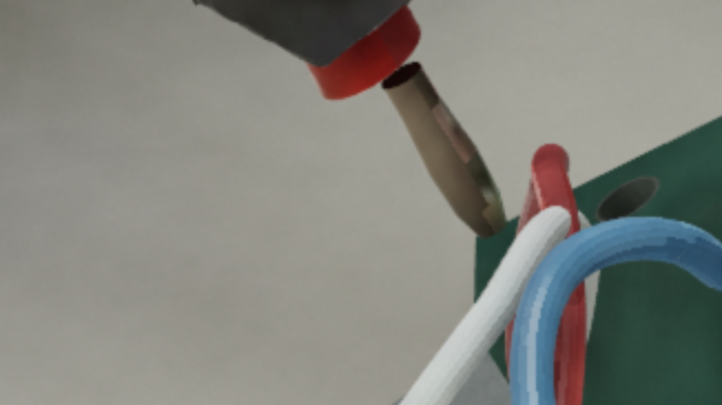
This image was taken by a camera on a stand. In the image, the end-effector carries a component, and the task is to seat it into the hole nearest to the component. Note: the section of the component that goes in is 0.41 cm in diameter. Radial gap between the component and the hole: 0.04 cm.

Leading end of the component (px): (492, 229)
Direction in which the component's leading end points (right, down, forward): [0.43, 0.80, 0.41]
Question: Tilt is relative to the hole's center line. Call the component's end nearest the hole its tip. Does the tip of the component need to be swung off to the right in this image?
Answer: Yes.
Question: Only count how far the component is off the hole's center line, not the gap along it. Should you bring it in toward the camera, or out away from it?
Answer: Out away from it
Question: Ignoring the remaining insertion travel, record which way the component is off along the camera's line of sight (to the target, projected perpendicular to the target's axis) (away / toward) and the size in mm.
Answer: Toward, 1 mm
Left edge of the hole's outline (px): (598, 217)
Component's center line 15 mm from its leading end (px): (402, 68)
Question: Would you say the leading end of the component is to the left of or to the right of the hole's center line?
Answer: Left
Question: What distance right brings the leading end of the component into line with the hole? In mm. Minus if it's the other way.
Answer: 10
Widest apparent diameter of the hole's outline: 67 px
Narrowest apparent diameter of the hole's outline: 27 px
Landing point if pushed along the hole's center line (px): (522, 275)
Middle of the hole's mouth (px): (626, 199)
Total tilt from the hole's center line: 3 deg
